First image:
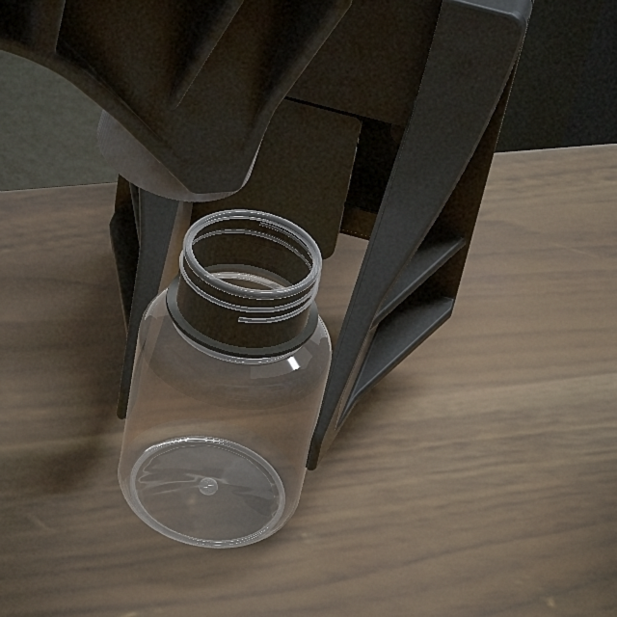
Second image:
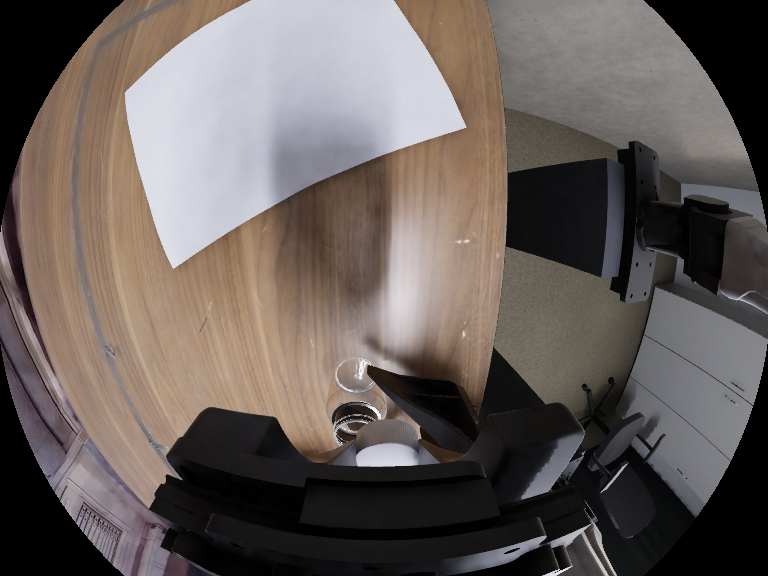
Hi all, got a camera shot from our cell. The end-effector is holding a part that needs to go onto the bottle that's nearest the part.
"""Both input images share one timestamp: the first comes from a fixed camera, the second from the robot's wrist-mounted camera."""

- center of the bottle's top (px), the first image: [253, 249]
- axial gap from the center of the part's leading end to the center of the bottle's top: 15.8 mm
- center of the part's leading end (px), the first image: [175, 149]
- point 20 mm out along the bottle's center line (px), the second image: [357, 459]
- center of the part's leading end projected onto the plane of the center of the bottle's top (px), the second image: [385, 420]
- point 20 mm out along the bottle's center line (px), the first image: [267, 180]
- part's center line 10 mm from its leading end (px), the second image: [388, 450]

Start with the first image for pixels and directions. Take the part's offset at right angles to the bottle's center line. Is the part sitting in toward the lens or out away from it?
out

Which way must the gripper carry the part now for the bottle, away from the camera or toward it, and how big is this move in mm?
Toward the camera, 11.6 mm.

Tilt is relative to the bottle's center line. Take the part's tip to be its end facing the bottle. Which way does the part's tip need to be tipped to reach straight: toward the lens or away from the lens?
Toward the lens, by 3°.

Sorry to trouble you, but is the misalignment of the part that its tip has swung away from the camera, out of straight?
Yes
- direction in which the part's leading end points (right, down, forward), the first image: [-0.28, 0.73, 0.63]

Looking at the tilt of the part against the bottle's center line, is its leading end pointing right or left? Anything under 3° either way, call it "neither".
left

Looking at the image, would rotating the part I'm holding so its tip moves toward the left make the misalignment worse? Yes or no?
Yes
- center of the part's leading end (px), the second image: [388, 437]
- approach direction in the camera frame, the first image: [-0.17, 0.78, 0.60]
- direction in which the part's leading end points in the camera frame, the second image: [-0.01, -0.36, 0.93]
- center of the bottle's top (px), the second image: [357, 436]
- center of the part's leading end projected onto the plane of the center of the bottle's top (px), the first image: [165, 204]

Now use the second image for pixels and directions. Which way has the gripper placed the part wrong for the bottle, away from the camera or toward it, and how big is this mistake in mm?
Toward the camera, 14.8 mm.

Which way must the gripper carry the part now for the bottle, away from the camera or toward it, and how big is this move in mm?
Away from the camera, 14.8 mm.
